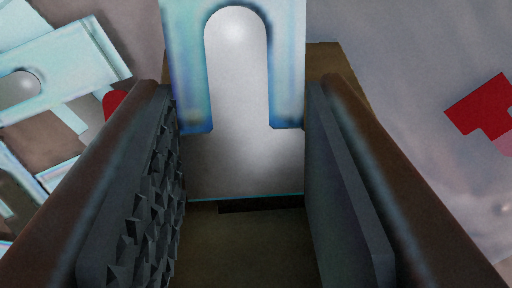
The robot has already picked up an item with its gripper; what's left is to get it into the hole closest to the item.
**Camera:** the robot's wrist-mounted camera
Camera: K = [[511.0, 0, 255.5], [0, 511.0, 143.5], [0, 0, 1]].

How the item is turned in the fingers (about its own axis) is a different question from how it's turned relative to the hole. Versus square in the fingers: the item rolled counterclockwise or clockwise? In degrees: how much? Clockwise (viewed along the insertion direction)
counterclockwise, 1°
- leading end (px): (245, 196)
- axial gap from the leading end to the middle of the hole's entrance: 0.3 cm
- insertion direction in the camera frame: [0.02, 0.80, 0.60]
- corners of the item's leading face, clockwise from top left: (189, 195), (302, 188), (303, 197), (188, 204)
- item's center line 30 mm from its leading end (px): (236, 53)
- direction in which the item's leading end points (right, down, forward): [0.04, 0.82, 0.58]
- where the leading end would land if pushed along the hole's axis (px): (246, 206)
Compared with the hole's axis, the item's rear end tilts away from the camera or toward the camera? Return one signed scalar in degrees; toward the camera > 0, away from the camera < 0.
-1
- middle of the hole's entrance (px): (276, 202)
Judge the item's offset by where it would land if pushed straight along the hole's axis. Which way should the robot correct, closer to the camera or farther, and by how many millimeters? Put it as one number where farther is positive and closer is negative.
+1 mm
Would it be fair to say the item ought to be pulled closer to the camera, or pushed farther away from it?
pushed
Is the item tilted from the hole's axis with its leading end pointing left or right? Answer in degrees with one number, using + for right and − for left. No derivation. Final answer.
1
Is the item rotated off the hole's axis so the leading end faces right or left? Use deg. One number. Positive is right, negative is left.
1
